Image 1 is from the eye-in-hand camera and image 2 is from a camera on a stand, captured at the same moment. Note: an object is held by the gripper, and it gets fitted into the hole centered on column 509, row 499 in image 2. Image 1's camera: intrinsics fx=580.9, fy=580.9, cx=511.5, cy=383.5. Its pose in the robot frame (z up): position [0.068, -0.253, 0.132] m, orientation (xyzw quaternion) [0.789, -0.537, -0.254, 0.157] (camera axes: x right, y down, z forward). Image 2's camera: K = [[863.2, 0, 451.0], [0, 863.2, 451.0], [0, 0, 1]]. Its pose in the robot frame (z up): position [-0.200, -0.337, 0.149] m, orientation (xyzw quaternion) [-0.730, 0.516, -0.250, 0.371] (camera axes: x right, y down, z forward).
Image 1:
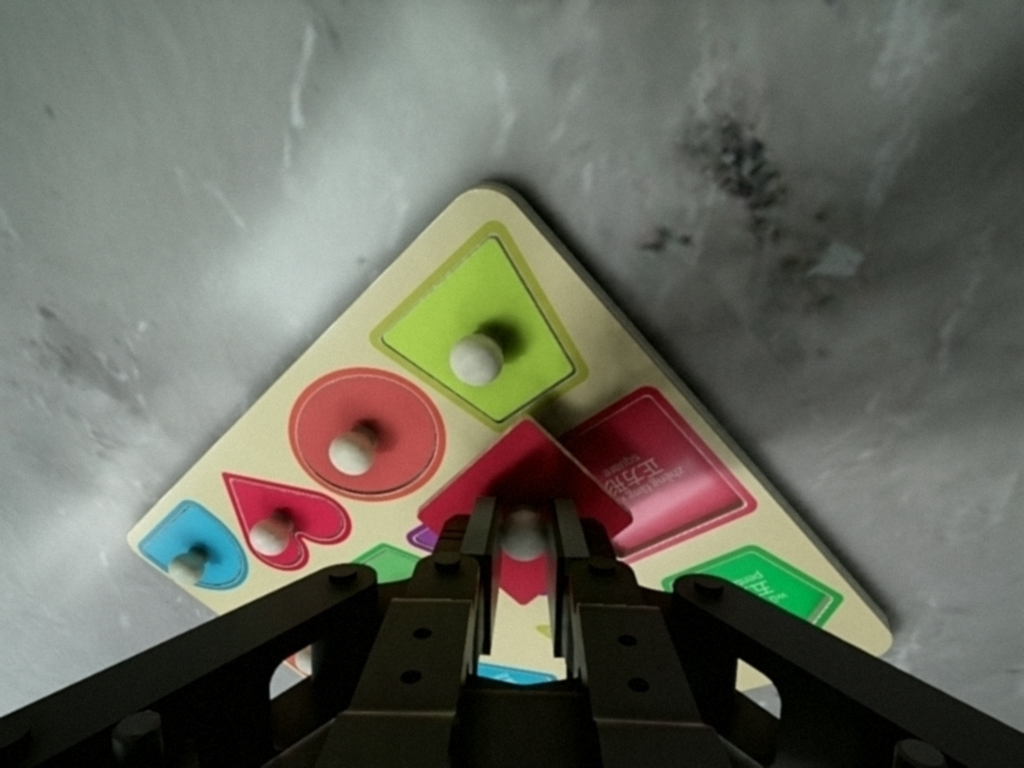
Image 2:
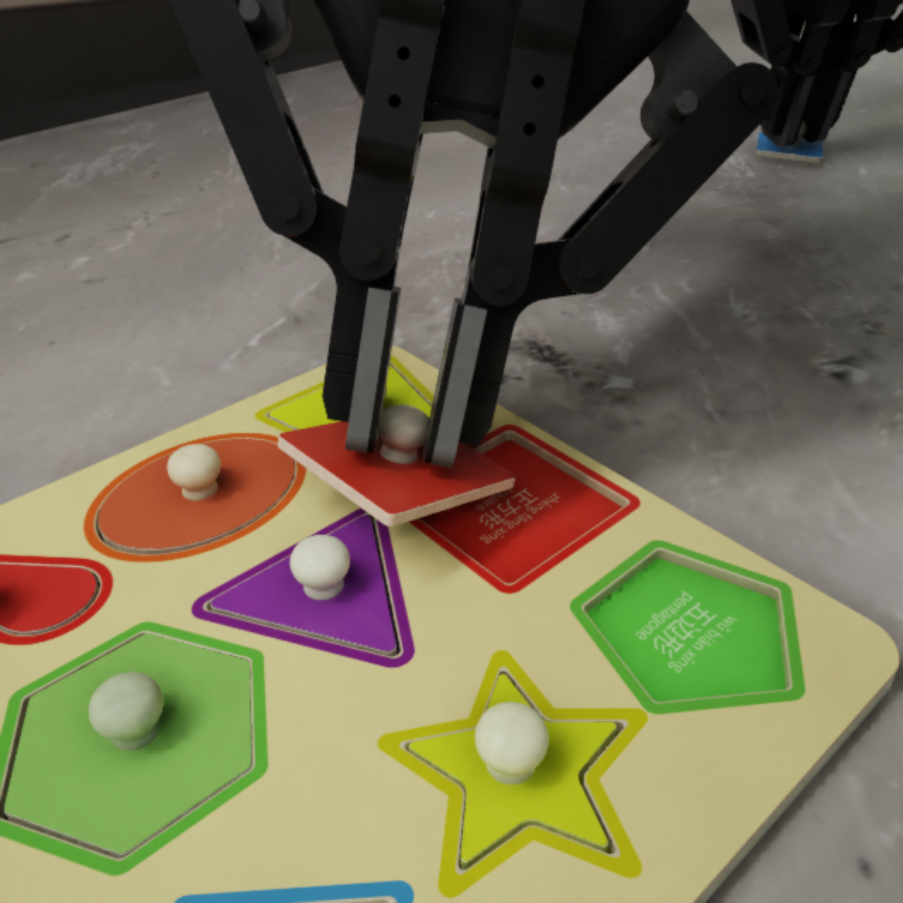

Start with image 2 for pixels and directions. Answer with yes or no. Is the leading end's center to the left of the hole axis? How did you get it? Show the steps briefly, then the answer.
Leading end at (396, 466), hole at (509, 499)
Gap along the axis ≈ 13.0 mm
Pushed straight in, it lands at (399, 507)
Its miss has a component of 110.1 px left
Scale that way ≈ 3.93 px/mm
Offset = 110.1 / 3.93 = 28.0 mm
Answer: yes
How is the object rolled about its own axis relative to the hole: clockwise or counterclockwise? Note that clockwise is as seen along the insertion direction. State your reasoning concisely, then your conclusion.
Across its leading end, its midline runs from (343, 431) to (456, 506)
Matched to the hole, that would run from (345, 431) to (454, 507)
So it's rolled about 2° counterclockwise
Answer: counterclockwise
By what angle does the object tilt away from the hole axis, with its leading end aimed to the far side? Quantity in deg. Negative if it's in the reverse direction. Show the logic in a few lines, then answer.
Leading end at (396, 466)
10 mm back along its center line: (403, 430)
If it were straight, that would be at (394, 433)
The difference has a component of 4.8 px to the far side
At about 2.44 px/mm, that's 4.8 / 2.44 = 2.0 mm
Its back end leans asin(2.0 / 10) = 12° that way, so its leading end points to the near side
Answer: -12
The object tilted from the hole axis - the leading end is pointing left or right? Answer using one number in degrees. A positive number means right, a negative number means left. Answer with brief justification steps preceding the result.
Leading end at (396, 466)
10 mm back along its center line: (403, 430)
If it were straight, that would be at (394, 433)
The difference has a component of 8.8 px right
At about 4.19 px/mm, that's 8.8 / 4.19 = 2.1 mm
Its back end leans asin(2.1 / 10) = 12° that way, so its leading end points left
Answer: -12
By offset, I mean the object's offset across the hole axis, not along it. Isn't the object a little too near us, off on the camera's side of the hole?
Yes
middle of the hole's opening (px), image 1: (632, 485)
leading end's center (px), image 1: (524, 511)
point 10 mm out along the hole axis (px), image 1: (630, 511)
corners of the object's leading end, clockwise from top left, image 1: (415, 509), (526, 411), (634, 514), (523, 600)
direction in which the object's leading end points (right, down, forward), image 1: [0.03, -0.35, 0.94]
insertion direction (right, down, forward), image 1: [0.23, -0.52, 0.82]
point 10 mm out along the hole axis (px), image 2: (510, 468)
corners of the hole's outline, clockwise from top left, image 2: (389, 496), (509, 429), (630, 501), (509, 586)
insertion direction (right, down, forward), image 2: [0.02, 0.80, 0.60]
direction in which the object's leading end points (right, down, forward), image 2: [-0.19, 0.89, 0.42]
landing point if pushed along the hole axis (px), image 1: (534, 480)
